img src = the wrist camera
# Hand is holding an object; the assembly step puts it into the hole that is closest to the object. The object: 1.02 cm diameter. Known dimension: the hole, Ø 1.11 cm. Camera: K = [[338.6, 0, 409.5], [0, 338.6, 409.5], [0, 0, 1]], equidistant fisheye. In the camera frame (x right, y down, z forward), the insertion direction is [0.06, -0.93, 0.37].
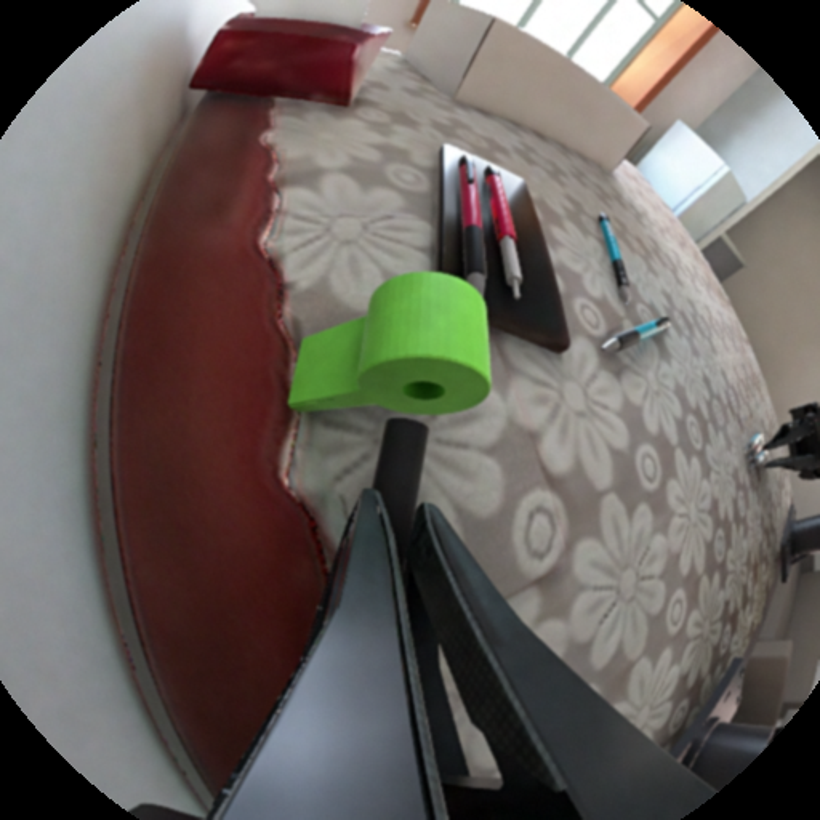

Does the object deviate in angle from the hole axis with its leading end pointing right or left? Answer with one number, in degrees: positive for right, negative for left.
7
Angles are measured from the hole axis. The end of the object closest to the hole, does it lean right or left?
It leans right.
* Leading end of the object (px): (407, 426)
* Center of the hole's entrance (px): (423, 391)
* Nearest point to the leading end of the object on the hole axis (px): (421, 434)
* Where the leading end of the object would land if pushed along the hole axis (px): (410, 380)
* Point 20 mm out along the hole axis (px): (420, 467)
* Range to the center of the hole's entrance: 8.7 cm
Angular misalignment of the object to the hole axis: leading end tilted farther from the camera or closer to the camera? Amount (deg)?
Farther, 1°
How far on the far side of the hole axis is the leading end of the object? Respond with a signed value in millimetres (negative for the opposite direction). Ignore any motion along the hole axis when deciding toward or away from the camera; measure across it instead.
-6
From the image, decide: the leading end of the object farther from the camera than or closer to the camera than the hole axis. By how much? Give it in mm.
Closer, 6 mm
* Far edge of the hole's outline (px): (422, 399)
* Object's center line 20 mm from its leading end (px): (391, 512)
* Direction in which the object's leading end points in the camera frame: [0.17, -0.91, 0.38]
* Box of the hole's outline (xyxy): [402, 381, 445, 399]
